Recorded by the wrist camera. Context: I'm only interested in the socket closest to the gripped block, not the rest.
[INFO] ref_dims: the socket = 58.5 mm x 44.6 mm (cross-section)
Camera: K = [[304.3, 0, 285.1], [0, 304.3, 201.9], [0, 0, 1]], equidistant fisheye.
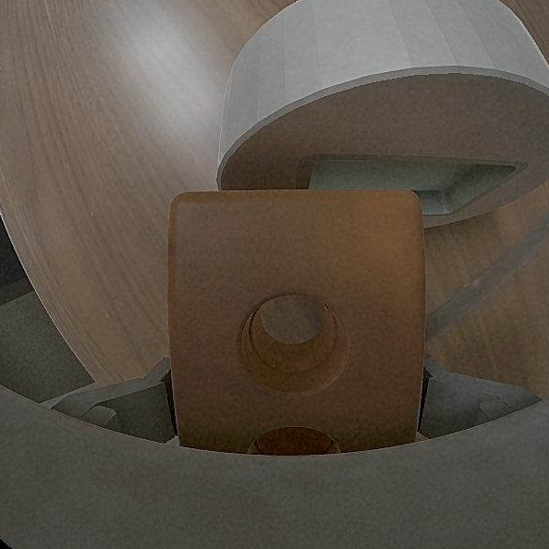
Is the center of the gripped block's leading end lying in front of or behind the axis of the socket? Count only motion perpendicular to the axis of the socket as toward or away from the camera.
in front
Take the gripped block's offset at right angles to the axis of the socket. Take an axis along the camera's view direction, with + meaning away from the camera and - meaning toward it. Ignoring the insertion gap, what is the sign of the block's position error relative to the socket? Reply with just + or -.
-
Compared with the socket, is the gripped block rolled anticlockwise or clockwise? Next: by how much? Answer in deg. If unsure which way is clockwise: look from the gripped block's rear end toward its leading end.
2 deg anticlockwise
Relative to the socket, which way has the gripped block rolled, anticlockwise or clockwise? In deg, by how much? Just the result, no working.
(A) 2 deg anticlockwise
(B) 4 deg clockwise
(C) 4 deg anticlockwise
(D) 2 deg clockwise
A
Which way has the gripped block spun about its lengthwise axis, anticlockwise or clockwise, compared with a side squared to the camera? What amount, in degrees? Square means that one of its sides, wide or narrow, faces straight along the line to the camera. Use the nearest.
1 deg clockwise
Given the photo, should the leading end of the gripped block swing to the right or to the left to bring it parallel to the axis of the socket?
left
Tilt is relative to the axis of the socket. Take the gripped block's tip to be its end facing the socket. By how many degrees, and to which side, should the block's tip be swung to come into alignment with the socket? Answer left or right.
2 degrees, left
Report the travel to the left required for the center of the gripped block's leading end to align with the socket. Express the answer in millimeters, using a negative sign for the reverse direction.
-30.5
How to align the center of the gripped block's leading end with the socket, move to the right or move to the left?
right
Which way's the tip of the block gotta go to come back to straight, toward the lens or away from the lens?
Away
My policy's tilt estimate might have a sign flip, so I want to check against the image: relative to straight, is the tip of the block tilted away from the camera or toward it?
The tip is tilted toward the camera.
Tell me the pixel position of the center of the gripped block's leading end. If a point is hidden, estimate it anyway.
(295,205)
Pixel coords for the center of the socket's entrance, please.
(403,194)
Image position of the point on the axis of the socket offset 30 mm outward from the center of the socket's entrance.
(413,295)
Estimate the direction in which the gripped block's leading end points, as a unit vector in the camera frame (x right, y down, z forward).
[-0.01, -0.98, 0.19]
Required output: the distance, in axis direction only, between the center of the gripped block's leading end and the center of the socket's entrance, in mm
5.0
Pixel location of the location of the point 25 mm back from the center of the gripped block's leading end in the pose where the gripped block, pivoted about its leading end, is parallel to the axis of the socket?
(297,302)
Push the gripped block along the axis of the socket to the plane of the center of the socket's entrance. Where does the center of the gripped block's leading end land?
(294,187)
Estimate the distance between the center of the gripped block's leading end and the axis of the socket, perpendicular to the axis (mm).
33.7
